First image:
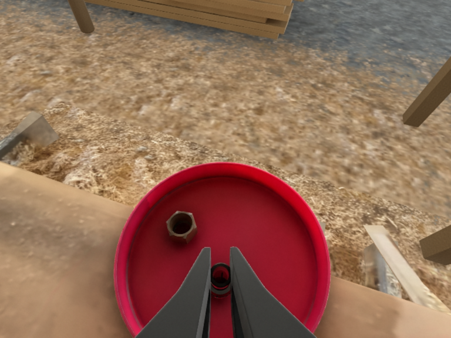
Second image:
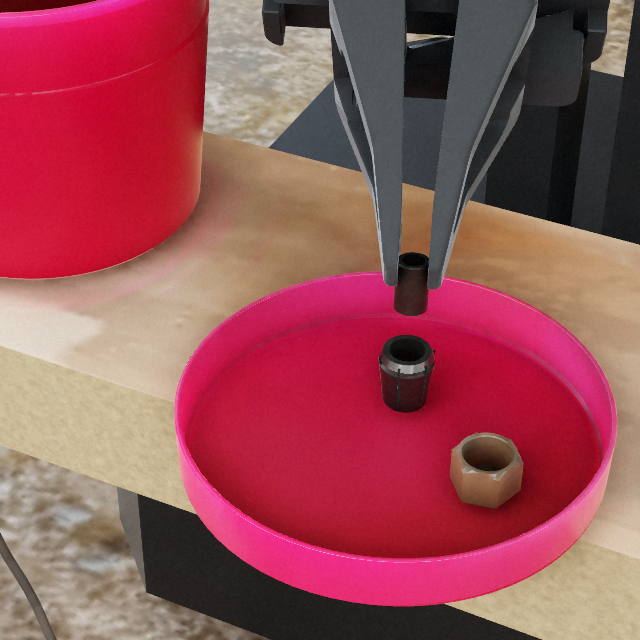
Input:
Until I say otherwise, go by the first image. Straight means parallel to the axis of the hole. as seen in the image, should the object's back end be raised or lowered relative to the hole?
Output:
it should be raised.
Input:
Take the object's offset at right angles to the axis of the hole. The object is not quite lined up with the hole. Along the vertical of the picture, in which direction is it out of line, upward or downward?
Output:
Downward
